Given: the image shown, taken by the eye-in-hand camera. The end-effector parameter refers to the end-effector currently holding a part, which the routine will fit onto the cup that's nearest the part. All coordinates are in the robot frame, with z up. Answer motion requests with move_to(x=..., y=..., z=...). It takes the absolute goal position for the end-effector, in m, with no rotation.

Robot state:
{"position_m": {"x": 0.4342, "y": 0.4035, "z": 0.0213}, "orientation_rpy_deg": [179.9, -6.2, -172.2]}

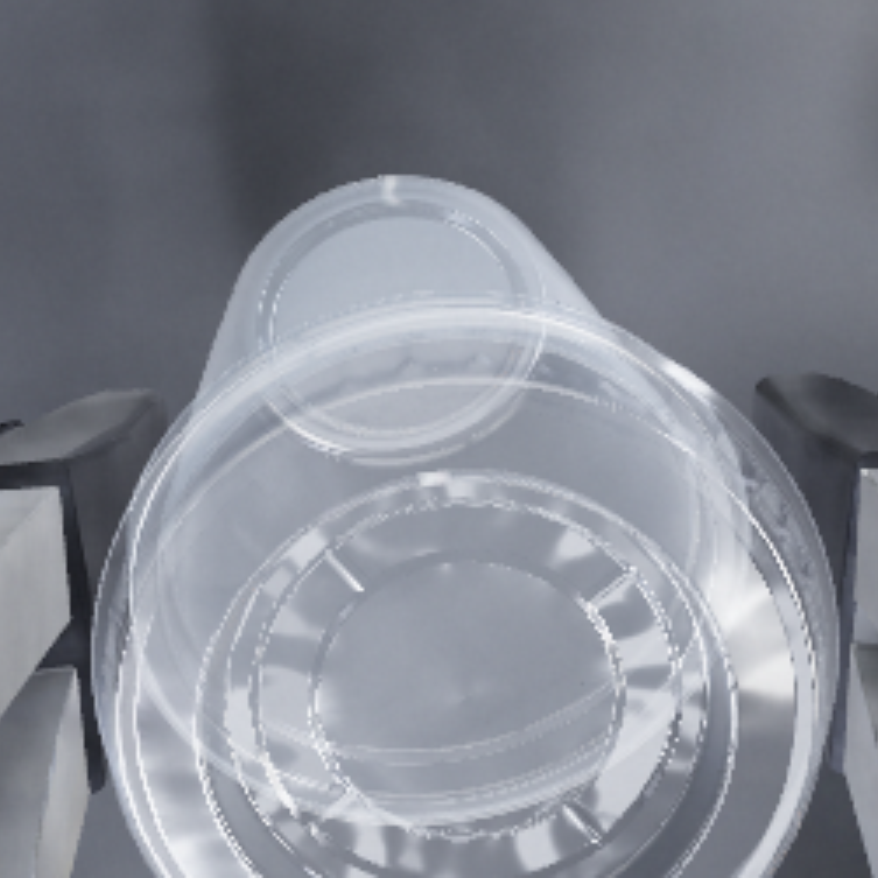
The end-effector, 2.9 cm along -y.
move_to(x=0.4342, y=0.3745, z=0.0213)
